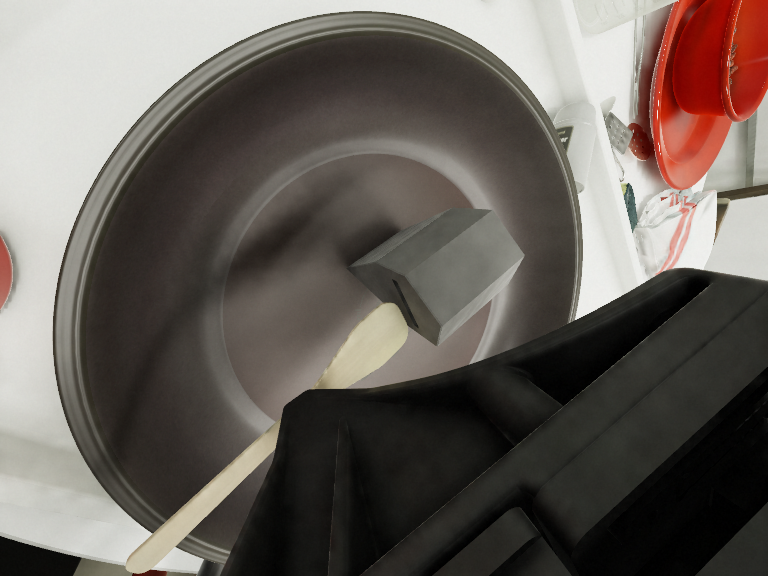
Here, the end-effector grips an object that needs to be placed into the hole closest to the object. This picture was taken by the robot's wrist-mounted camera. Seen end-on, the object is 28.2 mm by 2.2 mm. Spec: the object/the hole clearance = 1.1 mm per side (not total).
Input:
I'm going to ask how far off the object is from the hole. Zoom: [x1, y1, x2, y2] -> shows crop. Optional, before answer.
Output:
[190, 220, 490, 520]
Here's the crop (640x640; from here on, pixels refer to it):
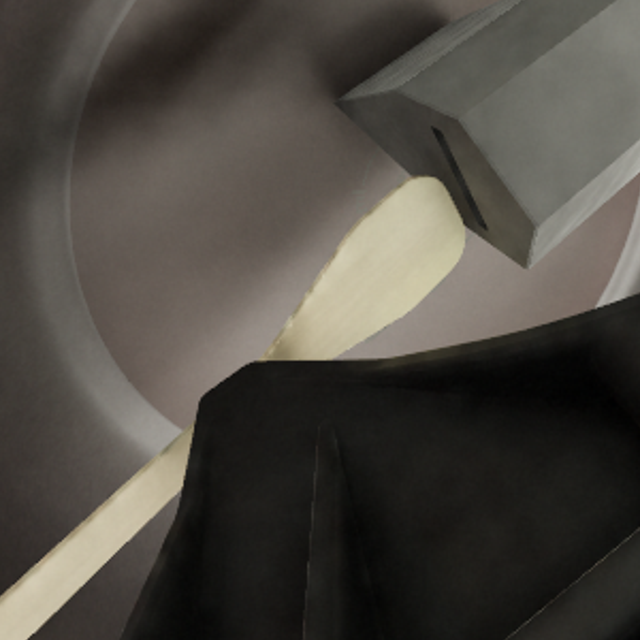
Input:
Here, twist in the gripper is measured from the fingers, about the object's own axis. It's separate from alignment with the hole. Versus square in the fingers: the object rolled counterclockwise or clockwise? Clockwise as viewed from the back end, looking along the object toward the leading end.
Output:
clockwise
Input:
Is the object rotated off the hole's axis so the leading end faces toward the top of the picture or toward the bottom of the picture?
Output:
up
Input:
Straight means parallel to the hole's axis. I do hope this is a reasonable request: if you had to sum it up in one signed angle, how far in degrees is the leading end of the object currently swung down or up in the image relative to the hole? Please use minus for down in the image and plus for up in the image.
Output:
+4°
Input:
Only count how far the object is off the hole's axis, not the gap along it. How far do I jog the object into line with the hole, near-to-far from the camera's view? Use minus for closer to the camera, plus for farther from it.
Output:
-9.7 mm
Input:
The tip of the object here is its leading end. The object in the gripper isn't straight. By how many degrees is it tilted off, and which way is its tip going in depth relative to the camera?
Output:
6°, tip away from the camera
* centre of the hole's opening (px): [461, 181]
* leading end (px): [453, 204]
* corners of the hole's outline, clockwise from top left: [429, 124], [441, 130], [489, 232], [478, 224]
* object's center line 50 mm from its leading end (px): [285, 362]
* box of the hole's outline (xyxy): [429, 124, 489, 232]
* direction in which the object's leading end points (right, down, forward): [0.71, -0.60, 0.37]
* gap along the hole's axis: 2.2 mm
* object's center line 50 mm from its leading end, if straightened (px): [275, 346]
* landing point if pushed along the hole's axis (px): [459, 198]
